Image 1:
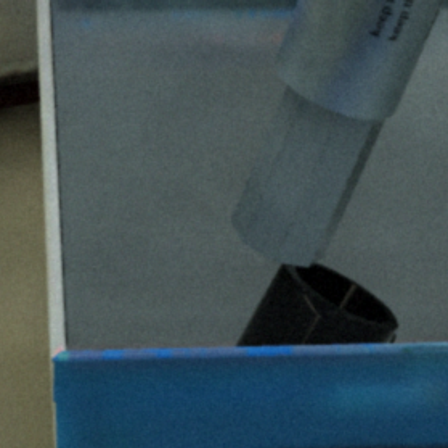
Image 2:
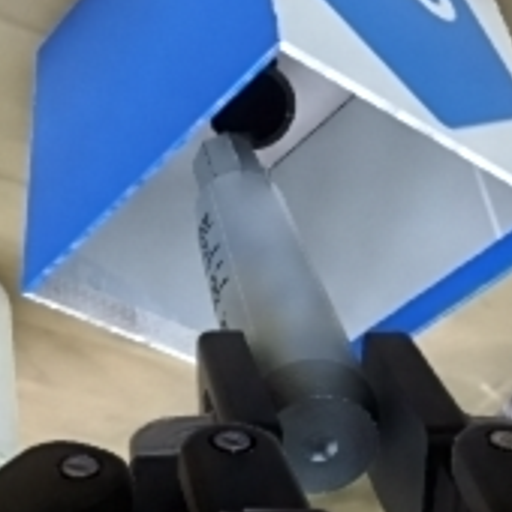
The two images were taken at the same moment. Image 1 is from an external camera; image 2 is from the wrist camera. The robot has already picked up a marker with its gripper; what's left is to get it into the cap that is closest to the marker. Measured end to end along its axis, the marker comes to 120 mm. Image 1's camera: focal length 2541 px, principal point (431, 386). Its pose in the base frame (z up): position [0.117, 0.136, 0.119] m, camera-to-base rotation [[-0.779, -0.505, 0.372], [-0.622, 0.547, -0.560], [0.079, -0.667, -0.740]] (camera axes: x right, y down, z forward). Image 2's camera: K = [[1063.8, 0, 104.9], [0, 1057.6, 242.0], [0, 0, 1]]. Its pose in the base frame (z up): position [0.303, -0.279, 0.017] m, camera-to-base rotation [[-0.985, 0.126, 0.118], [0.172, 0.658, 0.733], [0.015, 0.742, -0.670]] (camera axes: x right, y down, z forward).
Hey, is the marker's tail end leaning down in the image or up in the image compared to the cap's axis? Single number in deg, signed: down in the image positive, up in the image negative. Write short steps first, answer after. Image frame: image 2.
Leading end at (224, 163)
50 mm back along its center line: (254, 245)
If it were straight, that would be at (246, 188)
The difference has a component of 57.5 px down in the image
At about 4.84 px/mm, that's 57.5 / 4.84 = 11.9 mm
Its tail end leans asin(11.9 / 50) = 14° that way, so its leading end points up in the image
=> +14

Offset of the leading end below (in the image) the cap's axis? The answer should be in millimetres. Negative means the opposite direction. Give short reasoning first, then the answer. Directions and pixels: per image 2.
Leading end at (224, 163), cap at (252, 106)
Gap along the axis ≈ 4.5 mm
Pushed straight in, it lands at (223, 161)
Its miss has a component of 55.6 px down in the image
Scale that way ≈ 3.97 px/mm
Offset = 55.6 / 3.97 = 14.0 mm
=> +14.0

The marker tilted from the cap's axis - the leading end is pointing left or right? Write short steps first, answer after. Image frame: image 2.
Leading end at (224, 163)
50 mm back along its center line: (254, 245)
If it were straight, that would be at (246, 188)
The difference has a component of 9.7 px right
At about 4.93 px/mm, that's 9.7 / 4.93 = 2.0 mm
Its tail end leans asin(2.0 / 50) = 2° that way, so its leading end points left
=> left

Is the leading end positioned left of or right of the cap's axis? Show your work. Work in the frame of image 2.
Leading end at (224, 163), cap at (252, 106)
Gap along the axis ≈ 4.5 mm
Pushed straight in, it lands at (223, 161)
Its miss has a component of 27.8 px left
Scale that way ≈ 4.0 px/mm
Offset = 27.8 / 4.0 = 7.0 mm
=> left

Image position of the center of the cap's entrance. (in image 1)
(341, 292)

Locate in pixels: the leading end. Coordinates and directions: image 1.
(277, 238)

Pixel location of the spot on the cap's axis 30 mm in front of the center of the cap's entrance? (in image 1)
(431, 139)

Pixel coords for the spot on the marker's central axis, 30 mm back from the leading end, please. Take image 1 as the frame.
(345, 81)

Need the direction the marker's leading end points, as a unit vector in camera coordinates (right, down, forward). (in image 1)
[-0.38, 0.79, 0.48]

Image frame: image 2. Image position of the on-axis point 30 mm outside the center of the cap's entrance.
(267, 112)

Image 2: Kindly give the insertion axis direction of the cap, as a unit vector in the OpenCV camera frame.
[0.02, -0.17, 0.98]

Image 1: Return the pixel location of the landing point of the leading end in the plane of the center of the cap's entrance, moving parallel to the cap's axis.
(264, 261)
